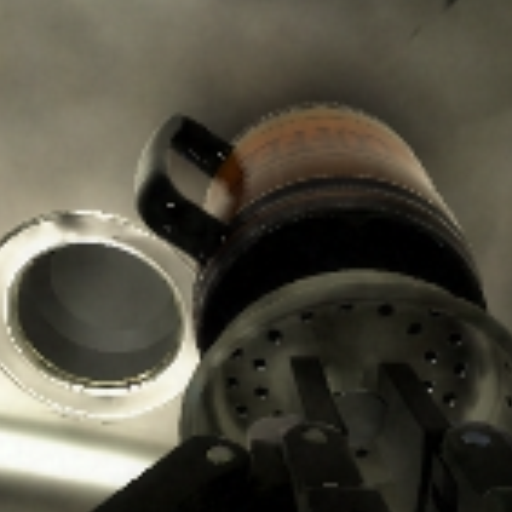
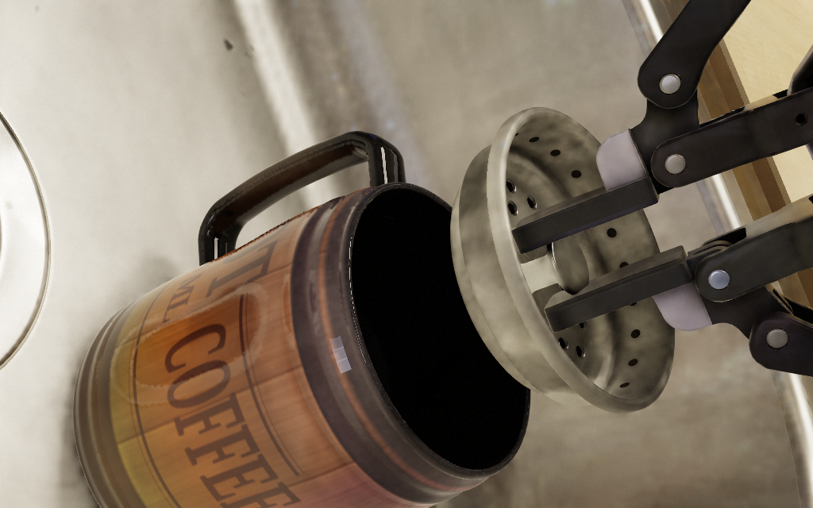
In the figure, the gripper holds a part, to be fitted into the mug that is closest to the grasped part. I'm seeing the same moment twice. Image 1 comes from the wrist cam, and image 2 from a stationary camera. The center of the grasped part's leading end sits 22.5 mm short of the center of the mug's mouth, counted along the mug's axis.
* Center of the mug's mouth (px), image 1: (340, 343)
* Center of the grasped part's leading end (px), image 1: (343, 373)
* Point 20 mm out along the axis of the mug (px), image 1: (349, 386)
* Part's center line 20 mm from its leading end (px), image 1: (354, 430)
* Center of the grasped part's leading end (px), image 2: (519, 281)
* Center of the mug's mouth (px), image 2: (447, 324)
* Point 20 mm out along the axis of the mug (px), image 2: (508, 299)
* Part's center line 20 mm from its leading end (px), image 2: (582, 257)
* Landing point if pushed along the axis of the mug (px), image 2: (452, 309)
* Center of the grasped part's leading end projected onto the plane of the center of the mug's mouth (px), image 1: (333, 326)
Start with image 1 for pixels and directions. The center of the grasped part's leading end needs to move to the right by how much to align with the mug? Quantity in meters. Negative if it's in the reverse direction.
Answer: +0.0010
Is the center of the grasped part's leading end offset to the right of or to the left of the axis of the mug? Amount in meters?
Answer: Left, 0.0010 m
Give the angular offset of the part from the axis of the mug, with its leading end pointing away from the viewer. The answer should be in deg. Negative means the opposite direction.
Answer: -4.2
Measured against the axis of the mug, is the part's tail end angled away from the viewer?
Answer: Yes
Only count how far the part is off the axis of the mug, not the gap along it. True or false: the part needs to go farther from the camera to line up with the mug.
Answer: True
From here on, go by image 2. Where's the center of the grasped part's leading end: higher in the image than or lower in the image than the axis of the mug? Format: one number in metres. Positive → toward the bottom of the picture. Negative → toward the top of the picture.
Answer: -0.0032
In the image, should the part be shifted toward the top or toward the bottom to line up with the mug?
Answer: Toward the bottom
